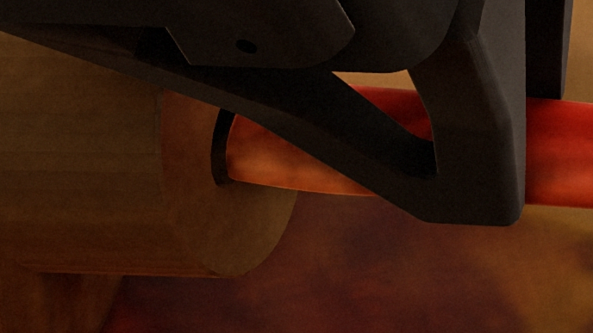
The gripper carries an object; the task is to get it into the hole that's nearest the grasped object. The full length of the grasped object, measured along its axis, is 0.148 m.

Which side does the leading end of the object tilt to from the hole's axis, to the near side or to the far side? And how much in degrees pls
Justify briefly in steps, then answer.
Leading end at (239, 130)
30 mm back along its center line: (440, 145)
If it were straight, that would be at (439, 132)
The difference has a component of 1.4 px to the far side
At about 3.51 px/mm, that's 1.4 / 3.51 = 0.4 mm
Its back end leans asin(0.4 / 30) = 1° that way, so its leading end points to the near side
Answer: Near side, 1°
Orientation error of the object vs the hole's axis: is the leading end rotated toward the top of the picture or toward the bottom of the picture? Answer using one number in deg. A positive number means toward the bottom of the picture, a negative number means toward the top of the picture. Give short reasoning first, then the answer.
Leading end at (239, 130)
30 mm back along its center line: (440, 145)
If it were straight, that would be at (439, 132)
The difference has a component of 12.1 px toward the bottom of the picture
At about 7.64 px/mm, that's 12.1 / 7.64 = 1.6 mm
Its back end leans asin(1.6 / 30) = 3° that way, so its leading end points toward the top of the picture
Answer: -3
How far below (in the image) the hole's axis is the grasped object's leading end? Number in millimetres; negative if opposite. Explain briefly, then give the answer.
Leading end at (239, 130), hole at (234, 130)
Gap along the axis ≈ 0.6 mm
Pushed straight in, it lands at (235, 130)
Its miss has a component of 0.4 px toward the top of the picture
Scale that way ≈ 7.43 px/mm
Offset = 0.4 / 7.43 = 0.1 mm
Answer: -0.1
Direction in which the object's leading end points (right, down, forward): [-0.85, -0.07, 0.52]
